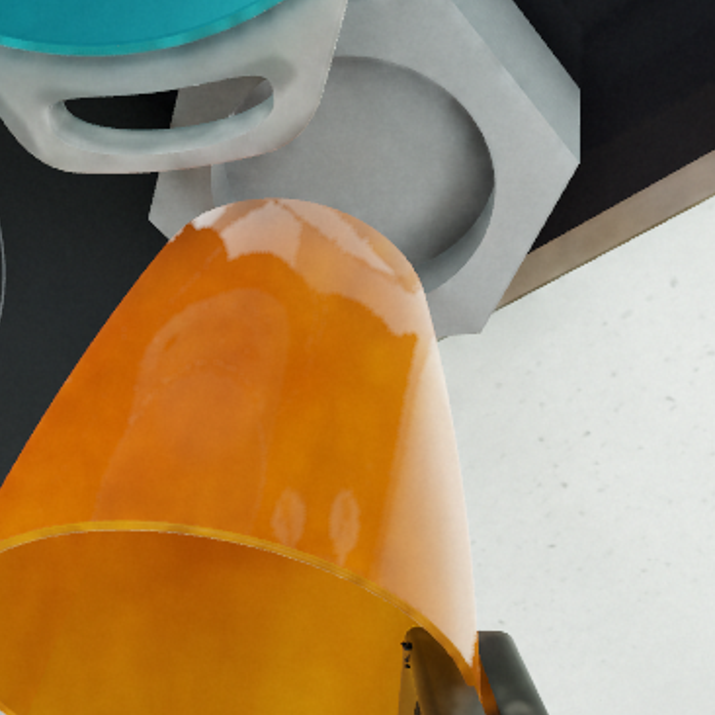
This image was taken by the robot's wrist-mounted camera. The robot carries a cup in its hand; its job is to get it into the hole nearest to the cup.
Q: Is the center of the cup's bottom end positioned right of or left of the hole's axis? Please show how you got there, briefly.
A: Leading end at (288, 310), hole at (349, 194)
Gap along the axis ≈ 37.6 mm
Pushed straight in, it lands at (318, 193)
Its miss has a component of 30.6 px left
Scale that way ≈ 4.96 px/mm
Offset = 30.6 / 4.96 = 6.2 mm
So: left
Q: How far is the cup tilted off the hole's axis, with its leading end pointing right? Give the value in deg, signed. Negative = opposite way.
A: -1
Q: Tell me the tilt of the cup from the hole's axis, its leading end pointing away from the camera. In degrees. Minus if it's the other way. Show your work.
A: If it were straight, the cup would be seen about 39° from end-on
It's seen about 44° from end-on
Its tail end leans 44 - 39 = 5° farther from the camera, so its leading end points closer to the camera
So: -5
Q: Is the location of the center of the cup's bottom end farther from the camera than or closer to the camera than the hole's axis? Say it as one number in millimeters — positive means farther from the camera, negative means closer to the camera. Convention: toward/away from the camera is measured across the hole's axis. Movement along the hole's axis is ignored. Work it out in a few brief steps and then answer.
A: Leading end at (288, 310), hole at (349, 194)
Gap along the axis ≈ 37.6 mm
Pushed straight in, it lands at (318, 193)
Its miss has a component of 6.3 px farther from the camera
Scale that way ≈ 4.38 px/mm
Offset = 6.3 / 4.38 = 1.4 mm
So: 1.4
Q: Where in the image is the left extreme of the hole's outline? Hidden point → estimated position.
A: (211, 162)
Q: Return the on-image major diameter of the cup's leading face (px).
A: 280
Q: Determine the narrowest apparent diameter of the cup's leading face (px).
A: 209
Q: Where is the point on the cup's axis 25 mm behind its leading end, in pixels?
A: (264, 412)
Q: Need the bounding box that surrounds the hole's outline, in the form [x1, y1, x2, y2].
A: [210, 55, 494, 309]
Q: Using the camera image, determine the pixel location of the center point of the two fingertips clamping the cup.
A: (448, 689)
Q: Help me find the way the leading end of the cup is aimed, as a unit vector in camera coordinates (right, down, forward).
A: [0.19, -0.81, 0.55]
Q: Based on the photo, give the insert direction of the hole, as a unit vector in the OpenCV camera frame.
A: [0.20, -0.77, 0.61]
